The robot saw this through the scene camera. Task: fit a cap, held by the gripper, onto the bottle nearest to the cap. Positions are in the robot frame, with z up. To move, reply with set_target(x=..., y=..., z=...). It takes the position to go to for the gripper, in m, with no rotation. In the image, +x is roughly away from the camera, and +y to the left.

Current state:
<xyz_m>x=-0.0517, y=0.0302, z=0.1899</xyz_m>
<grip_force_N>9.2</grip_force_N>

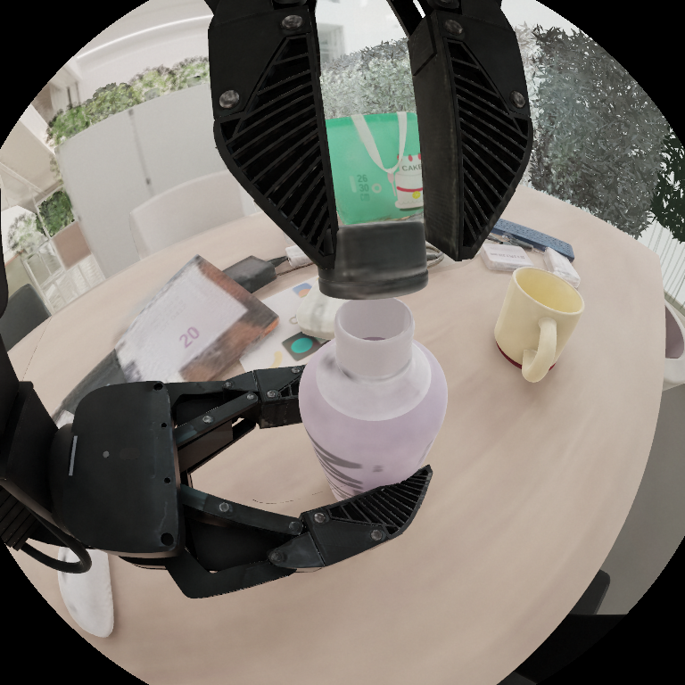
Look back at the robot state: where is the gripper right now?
x=-0.0517, y=0.0302, z=0.1899
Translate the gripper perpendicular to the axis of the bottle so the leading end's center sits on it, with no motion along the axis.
set_target(x=-0.0523, y=0.0301, z=0.1899)
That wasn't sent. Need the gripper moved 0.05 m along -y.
set_target(x=-0.0517, y=-0.0198, z=0.1899)
